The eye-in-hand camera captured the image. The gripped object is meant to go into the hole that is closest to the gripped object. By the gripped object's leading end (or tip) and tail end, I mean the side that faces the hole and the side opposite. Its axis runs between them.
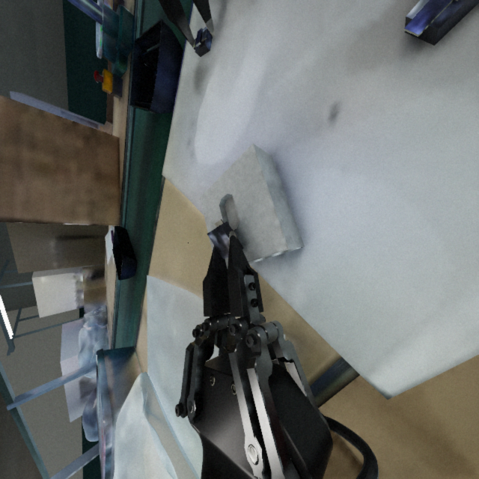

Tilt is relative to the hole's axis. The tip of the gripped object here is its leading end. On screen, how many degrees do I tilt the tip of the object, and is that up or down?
22.2°, down
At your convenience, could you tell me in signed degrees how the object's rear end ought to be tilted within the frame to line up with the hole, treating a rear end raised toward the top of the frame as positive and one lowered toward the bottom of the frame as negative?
+22.2°
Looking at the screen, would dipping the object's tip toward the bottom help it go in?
Yes
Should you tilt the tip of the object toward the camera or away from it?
toward
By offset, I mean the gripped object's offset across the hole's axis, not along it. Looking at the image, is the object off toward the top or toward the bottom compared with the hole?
It's off toward the bottom of the image.
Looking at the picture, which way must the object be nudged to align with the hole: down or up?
Up
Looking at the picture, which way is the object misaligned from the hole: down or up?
Down
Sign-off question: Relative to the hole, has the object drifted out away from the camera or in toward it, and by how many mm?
In toward the camera, 11 mm
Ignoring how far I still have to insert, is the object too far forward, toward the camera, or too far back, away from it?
It's too far forward.
